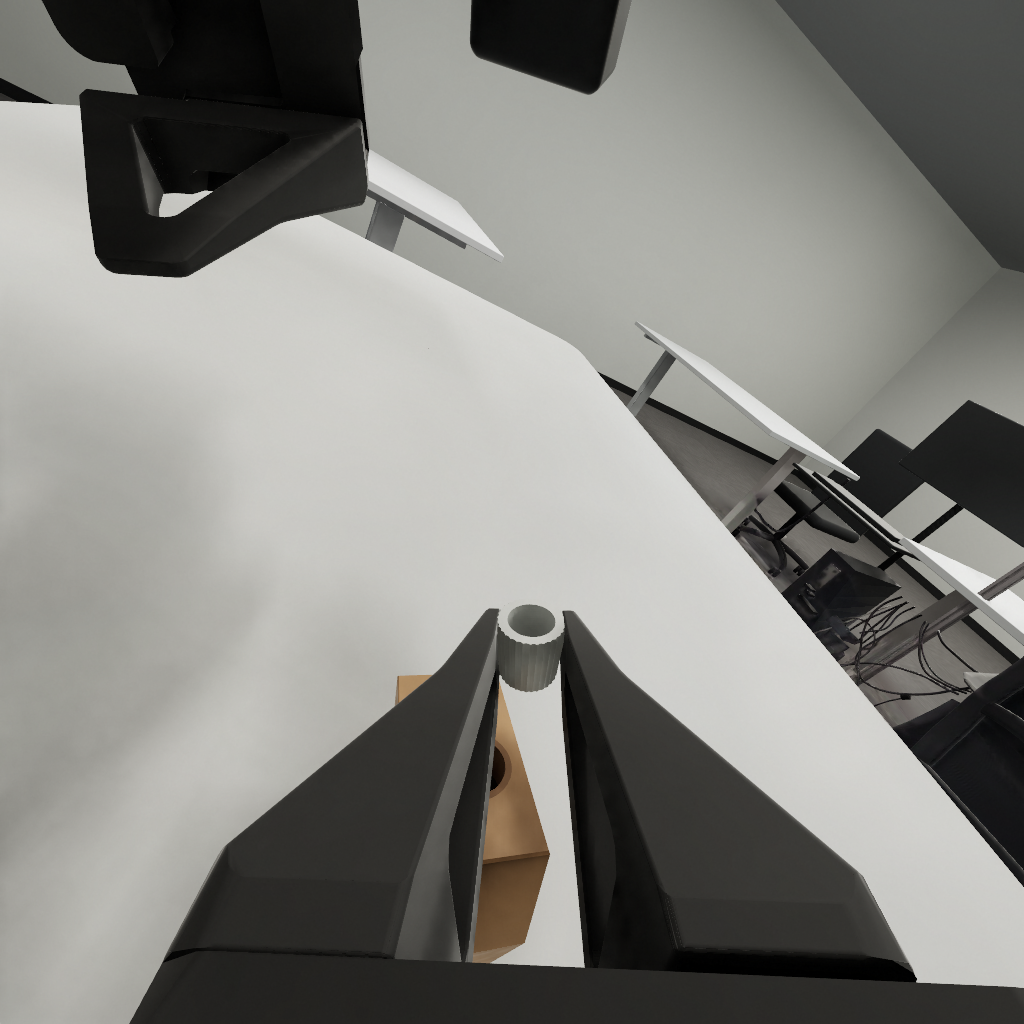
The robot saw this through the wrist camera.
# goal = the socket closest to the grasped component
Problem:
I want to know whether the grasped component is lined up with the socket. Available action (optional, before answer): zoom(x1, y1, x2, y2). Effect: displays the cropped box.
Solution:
zoom(380, 570, 650, 840)
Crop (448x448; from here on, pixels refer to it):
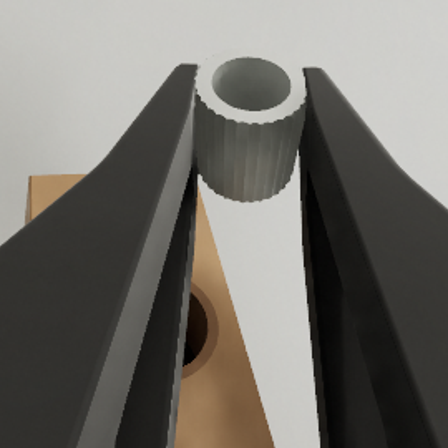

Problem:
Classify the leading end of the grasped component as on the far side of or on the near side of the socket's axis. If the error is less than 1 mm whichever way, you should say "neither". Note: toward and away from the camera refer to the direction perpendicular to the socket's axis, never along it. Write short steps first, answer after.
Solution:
Leading end at (244, 166), socket at (153, 321)
Gap along the axis ≈ 23.9 mm
Pushed straight in, it lands at (218, 288)
Its miss has a component of 47.0 px to the far side
Scale that way ≈ 5.42 px/mm
Offset = 47.0 / 5.42 = 8.7 mm
Answer: far side

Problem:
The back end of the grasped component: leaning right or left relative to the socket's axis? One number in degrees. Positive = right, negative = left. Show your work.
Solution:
Leading end at (244, 166)
10 mm back along its center line: (248, 116)
If it were straight, that would be at (256, 110)
The difference has a component of 7.3 px left
At about 7.05 px/mm, that's 7.3 / 7.05 = 1.0 mm
Its back end leans asin(1.0 / 10) = 6° that way, so its leading end points right
Answer: -6

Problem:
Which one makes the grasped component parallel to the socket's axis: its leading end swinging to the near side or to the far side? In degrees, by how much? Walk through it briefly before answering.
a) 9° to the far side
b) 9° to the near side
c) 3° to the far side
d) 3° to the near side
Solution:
Leading end at (244, 166)
10 mm back along its center line: (248, 116)
If it were straight, that would be at (256, 110)
The difference has a component of 6.1 px to the near side
At about 4.14 px/mm, that's 6.1 / 4.14 = 1.5 mm
Its back end leans asin(1.5 / 10) = 9° that way, so its leading end points to the far side
Answer: b
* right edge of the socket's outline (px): (207, 334)
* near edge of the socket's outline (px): (141, 371)
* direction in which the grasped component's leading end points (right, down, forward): [-0.04, 0.88, 0.47]
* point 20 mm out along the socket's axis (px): (172, 216)
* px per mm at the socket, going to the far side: 5.8
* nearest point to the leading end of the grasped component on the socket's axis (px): (176, 194)
